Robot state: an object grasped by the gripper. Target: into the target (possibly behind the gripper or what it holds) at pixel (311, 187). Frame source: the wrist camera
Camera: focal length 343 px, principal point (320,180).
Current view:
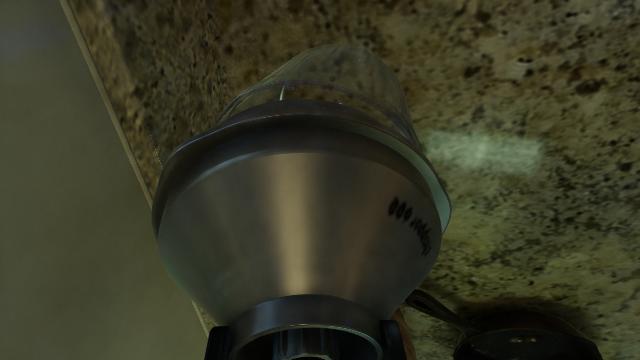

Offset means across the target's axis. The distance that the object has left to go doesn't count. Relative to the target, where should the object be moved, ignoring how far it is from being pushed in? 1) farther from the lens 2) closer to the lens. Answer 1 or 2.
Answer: 1

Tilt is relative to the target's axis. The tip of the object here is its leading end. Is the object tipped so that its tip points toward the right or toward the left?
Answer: Its tip points toward the left.

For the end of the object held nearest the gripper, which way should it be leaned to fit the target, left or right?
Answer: left

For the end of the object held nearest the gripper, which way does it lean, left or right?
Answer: right

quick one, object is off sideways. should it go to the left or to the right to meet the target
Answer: to the right

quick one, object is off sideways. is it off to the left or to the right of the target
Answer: to the left

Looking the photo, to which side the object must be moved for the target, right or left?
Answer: Right
